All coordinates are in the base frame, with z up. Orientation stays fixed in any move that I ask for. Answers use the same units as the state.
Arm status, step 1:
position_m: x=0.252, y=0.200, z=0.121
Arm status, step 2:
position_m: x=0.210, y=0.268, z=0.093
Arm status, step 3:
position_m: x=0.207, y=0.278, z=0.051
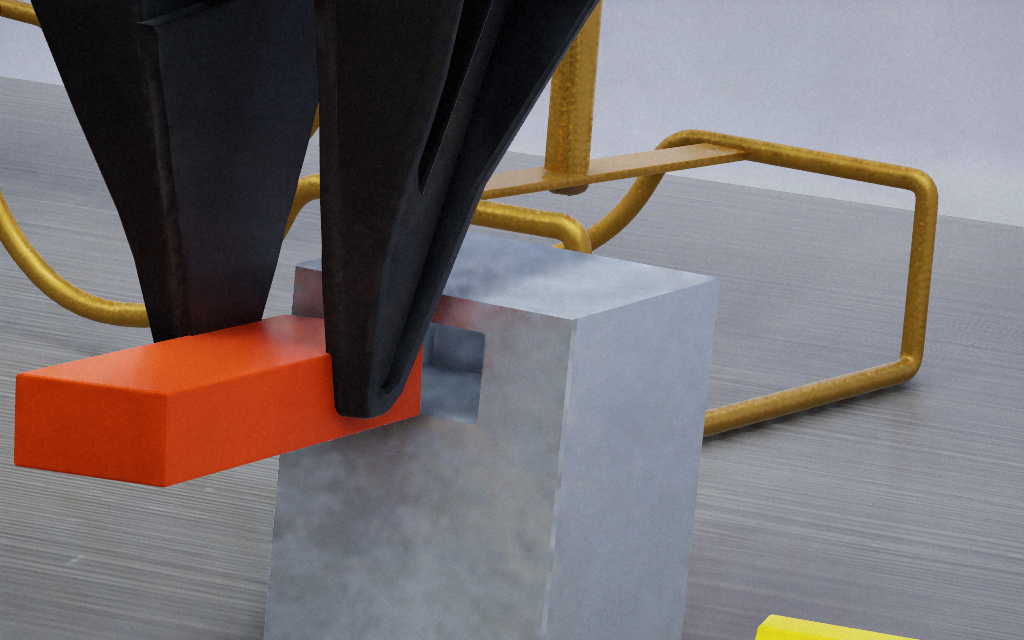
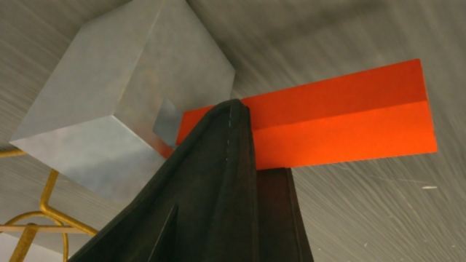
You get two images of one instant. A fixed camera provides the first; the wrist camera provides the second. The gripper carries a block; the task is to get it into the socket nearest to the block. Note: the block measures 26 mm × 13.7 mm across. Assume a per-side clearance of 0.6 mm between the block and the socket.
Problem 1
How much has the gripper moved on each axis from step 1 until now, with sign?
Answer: x=-0.045, y=0.078, z=-0.070
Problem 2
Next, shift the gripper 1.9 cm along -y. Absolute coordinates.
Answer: x=0.207, y=0.259, z=0.051
